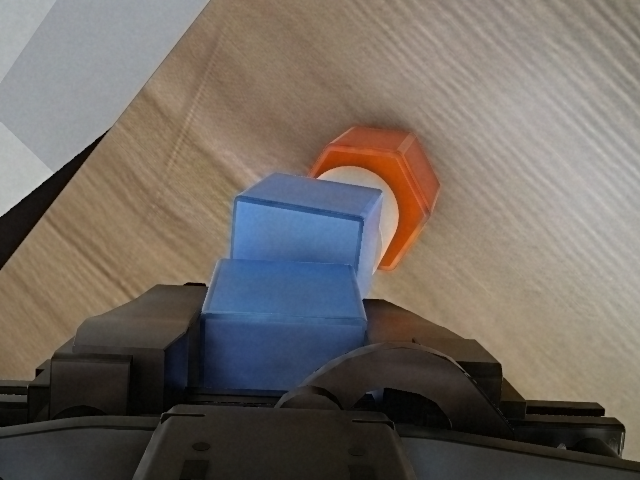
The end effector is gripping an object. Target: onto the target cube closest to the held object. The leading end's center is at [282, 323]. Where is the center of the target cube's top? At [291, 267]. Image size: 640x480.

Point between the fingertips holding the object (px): [281, 347]
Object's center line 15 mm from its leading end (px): [281, 354]
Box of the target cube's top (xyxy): [223, 194, 366, 337]
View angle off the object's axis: 23.6°
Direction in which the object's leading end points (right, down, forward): [-0.04, -0.29, 0.96]
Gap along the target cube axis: 7 mm
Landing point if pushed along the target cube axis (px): [290, 311]
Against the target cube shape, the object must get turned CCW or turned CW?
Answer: CW
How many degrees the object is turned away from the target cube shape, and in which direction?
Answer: 2.6° counterclockwise
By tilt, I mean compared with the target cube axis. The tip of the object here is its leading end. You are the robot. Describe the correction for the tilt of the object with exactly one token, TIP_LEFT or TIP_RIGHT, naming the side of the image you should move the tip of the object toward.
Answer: TIP_RIGHT
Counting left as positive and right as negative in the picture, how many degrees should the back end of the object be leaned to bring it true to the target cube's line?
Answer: 15.3°
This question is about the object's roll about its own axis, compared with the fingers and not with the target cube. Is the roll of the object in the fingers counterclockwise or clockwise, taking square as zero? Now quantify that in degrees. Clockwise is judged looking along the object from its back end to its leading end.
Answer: 0.2° clockwise
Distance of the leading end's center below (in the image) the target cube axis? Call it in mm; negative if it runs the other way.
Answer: 11
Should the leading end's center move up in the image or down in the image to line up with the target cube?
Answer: Up
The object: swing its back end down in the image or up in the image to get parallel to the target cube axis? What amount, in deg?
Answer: 0.3° up
